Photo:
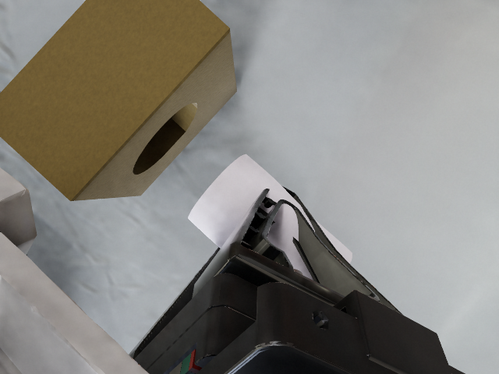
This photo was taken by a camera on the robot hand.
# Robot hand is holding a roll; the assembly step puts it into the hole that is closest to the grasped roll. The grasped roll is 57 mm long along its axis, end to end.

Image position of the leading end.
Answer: [217, 187]

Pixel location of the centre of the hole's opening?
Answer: [165, 139]

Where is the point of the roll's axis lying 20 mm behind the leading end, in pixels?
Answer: [254, 220]

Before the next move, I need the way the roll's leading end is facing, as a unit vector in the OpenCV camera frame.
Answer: [-0.74, -0.67, 0.08]

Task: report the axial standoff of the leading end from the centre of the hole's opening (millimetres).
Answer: 28

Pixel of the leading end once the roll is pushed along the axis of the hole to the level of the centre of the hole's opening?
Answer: [167, 140]

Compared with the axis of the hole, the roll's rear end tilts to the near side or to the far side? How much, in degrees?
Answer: 5° to the near side

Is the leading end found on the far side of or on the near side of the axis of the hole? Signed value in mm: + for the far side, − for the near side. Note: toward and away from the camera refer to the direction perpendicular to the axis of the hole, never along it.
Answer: 3

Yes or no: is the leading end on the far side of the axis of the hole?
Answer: Yes

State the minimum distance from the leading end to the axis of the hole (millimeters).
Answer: 3
